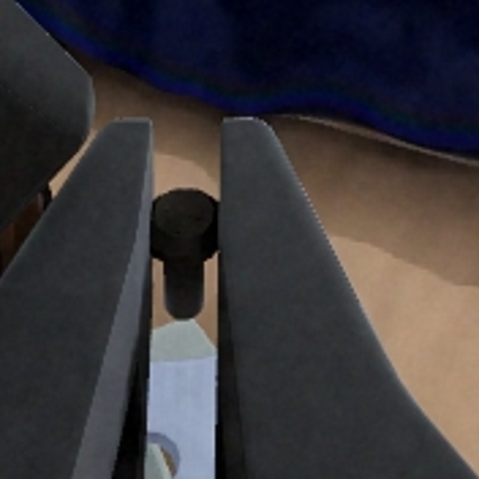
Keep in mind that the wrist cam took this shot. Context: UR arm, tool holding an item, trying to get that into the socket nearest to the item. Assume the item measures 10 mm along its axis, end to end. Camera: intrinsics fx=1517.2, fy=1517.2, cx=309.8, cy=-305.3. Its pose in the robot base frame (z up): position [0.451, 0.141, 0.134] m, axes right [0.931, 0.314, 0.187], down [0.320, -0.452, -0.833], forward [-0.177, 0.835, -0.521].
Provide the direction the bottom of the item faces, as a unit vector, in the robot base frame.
[0.13, 0.05, -0.99]

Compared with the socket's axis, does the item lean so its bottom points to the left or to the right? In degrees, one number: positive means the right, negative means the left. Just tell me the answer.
8

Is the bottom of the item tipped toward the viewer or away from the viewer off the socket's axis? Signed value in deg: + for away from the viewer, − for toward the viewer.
2

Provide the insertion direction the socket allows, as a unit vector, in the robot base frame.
[0.00, 0.00, -1.00]

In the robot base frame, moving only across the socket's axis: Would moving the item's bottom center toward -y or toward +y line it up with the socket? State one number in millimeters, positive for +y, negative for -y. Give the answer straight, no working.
-2

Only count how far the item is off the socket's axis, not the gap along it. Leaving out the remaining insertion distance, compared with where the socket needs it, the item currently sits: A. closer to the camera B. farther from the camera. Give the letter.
B

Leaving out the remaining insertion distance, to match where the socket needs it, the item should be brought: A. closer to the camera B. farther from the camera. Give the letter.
A

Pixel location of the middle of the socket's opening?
(149, 459)

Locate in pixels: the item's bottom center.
(184, 307)

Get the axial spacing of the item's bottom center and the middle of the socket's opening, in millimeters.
15 mm

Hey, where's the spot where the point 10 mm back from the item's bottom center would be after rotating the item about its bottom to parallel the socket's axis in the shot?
(205, 212)

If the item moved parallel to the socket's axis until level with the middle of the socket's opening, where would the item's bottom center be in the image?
(156, 428)
